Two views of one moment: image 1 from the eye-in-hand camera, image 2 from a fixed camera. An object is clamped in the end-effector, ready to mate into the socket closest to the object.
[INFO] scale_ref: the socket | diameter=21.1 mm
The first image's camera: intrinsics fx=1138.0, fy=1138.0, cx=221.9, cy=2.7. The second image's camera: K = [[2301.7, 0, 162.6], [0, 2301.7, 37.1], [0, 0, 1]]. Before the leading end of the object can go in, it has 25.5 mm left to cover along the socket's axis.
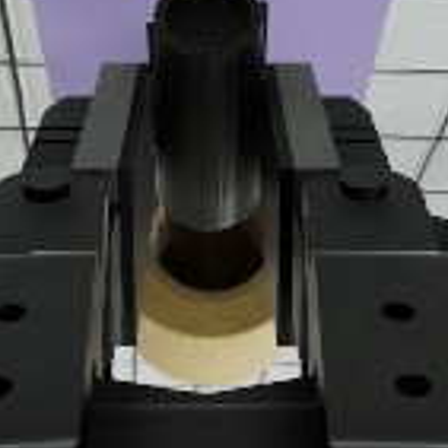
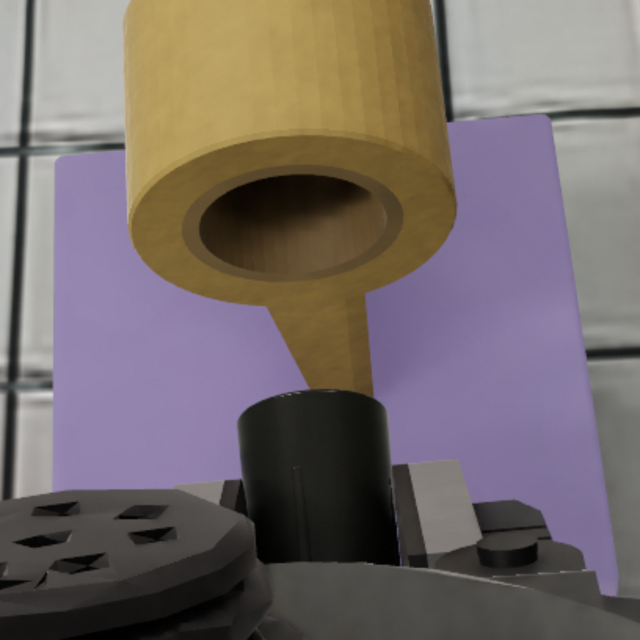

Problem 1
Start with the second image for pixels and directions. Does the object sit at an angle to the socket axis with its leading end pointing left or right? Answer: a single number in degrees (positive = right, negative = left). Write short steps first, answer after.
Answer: Leading end at (311, 417)
10 mm back along its center line: (319, 508)
If it were straight, that would be at (319, 505)
The difference has a component of 0.7 px right
At about 9.76 px/mm, that's 0.7 / 9.76 = 0.1 mm
Its back end leans asin(0.1 / 10) = 1° that way, so its leading end points left
So: -1
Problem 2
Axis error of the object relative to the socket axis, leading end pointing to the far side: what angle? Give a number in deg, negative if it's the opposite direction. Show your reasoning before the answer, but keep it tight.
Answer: Leading end at (311, 417)
10 mm back along its center line: (319, 508)
If it were straight, that would be at (319, 505)
The difference has a component of 3.6 px to the far side
At about 4.15 px/mm, that's 3.6 / 4.15 = 0.9 mm
Its back end leans asin(0.9 / 10) = 5° that way, so its leading end points to the near side
So: -5
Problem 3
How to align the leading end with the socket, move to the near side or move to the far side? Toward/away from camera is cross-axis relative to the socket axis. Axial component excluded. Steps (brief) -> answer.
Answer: The second image: leading end at (311, 417), socket at (292, 225)
The first image: leading end at (208, 184), socket at (211, 232)
Let g be the gap along the axis, d the offset away from the second image's camera, and s the offset to the right in the second image
s ≈ 0.4 mm
In the second image it looks 20.2 mm out along the axis: 0.85 g + 0.52 d = 20.2
In the first image it looks 7.1 mm out along the axis: 0.38 g + 0.92 d + 0.02 s = 7.1
Solving: g = 25.5 mm, d = -2.8 mm
So: Far side
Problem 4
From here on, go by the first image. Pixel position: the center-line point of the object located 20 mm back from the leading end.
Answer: (208, 112)
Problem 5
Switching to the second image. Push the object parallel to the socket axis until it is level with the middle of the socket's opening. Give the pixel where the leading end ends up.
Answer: (295, 211)
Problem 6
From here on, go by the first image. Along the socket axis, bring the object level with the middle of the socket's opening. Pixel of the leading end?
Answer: (208, 248)
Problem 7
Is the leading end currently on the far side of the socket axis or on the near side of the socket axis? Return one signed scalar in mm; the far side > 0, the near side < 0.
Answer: -2.9
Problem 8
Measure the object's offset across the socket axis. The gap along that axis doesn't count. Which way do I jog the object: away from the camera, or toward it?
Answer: away
